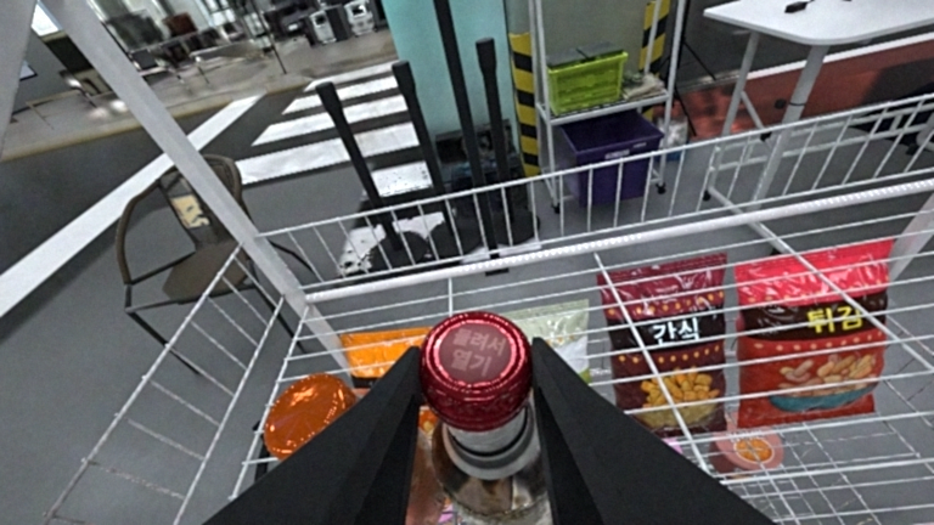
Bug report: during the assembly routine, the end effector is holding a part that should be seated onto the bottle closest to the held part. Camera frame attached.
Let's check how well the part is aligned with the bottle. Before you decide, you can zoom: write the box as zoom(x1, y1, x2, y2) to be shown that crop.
zoom(350, 260, 600, 510)
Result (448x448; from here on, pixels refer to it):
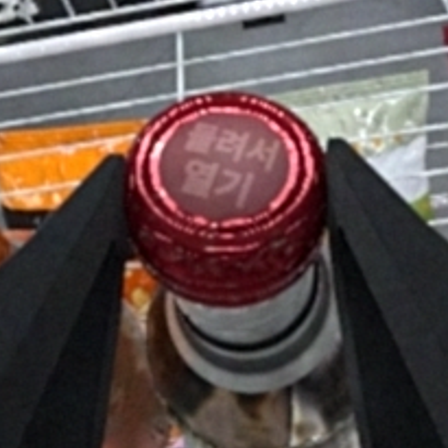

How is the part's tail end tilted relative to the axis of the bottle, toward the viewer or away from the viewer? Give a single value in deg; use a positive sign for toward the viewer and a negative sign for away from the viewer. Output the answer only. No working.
-1

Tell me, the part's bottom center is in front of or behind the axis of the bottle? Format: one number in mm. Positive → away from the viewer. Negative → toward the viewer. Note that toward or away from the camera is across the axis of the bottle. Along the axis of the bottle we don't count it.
-5.6

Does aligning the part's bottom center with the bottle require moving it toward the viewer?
No

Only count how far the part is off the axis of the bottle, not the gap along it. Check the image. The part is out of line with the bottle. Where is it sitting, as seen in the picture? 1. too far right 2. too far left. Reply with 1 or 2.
1

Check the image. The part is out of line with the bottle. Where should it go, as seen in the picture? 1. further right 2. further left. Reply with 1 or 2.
2

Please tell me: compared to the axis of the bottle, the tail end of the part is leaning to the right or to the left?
Right

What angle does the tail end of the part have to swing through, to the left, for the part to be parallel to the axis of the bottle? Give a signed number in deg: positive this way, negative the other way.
9
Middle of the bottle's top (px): (233, 241)
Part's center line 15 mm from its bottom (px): (224, 165)
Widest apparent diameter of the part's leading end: 197 px
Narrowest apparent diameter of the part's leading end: 174 px
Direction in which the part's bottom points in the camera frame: [0.05, 0.78, 0.62]
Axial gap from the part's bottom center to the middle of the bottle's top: 21.5 mm
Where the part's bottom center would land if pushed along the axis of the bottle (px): (245, 262)
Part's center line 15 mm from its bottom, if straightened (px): (211, 171)
